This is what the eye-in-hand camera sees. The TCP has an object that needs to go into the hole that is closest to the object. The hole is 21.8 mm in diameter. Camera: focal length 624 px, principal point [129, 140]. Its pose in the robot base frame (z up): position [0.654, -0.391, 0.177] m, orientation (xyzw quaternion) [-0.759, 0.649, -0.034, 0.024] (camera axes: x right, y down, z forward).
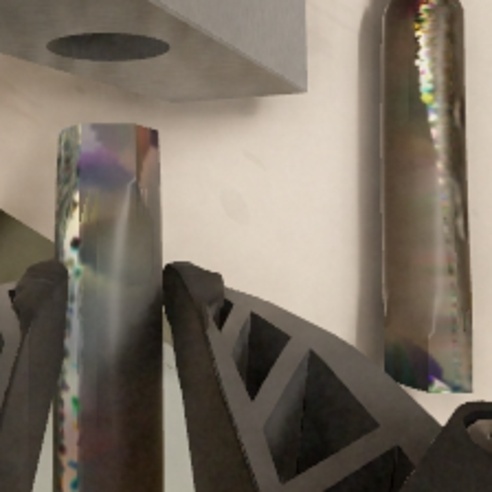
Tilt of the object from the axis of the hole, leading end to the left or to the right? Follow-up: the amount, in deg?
0°
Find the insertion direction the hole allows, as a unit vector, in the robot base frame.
[0.99, 0.15, 0.00]
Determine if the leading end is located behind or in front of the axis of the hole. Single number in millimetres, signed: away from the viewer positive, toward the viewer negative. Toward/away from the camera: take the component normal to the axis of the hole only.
6
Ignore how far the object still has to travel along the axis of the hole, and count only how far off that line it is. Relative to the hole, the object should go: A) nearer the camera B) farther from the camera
A
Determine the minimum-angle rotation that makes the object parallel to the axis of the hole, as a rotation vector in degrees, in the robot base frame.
[0, -3, 0]
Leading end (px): [108, 130]
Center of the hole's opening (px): [108, 48]
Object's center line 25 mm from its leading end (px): [108, 269]
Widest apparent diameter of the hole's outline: 124 px
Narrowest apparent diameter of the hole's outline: 28 px
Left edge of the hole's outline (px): [46, 47]
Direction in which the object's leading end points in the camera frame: [-0.01, -0.99, 0.13]
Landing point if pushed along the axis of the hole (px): [108, 55]
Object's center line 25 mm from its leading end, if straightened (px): [108, 268]
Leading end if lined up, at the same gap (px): [108, 127]
